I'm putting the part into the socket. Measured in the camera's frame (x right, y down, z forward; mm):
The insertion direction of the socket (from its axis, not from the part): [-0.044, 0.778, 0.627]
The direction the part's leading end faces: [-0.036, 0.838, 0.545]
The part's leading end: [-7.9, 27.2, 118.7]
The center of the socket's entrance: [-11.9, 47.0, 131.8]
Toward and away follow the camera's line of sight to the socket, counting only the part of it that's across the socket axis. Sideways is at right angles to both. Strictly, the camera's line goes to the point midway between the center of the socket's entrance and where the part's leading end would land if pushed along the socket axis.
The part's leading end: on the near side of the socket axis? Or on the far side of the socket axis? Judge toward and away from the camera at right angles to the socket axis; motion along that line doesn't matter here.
far side

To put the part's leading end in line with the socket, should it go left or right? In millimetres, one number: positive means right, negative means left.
-3.1

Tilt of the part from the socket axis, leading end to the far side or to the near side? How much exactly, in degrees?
5.8 degrees to the near side
